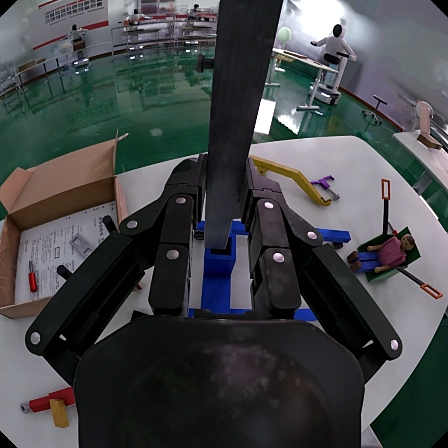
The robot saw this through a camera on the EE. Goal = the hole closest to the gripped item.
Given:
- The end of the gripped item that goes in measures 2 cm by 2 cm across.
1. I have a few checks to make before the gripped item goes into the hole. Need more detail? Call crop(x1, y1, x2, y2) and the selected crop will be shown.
crop(180, 180, 280, 280)
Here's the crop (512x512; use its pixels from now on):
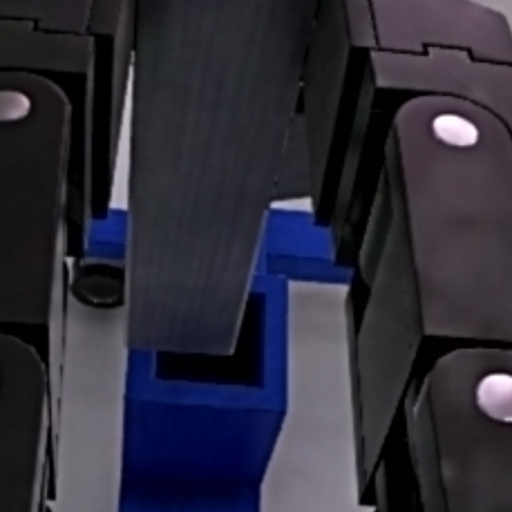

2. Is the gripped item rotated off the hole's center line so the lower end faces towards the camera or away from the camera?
Away

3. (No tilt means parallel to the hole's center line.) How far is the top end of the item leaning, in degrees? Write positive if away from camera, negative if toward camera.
-4°

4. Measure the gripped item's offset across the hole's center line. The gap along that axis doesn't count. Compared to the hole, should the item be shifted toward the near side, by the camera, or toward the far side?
Toward the far side, 4.9 mm.

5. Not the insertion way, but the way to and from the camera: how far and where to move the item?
4.9 mm farther from the camera
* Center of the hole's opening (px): (209, 335)
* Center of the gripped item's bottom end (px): (180, 305)
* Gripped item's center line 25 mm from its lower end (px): (189, 236)
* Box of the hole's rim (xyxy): [152, 286, 262, 386]
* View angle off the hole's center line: 30°
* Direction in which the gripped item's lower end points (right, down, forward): [-0.10, 0.52, 0.85]
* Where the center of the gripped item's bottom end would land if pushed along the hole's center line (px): (174, 351)
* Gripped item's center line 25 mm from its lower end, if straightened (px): (190, 226)
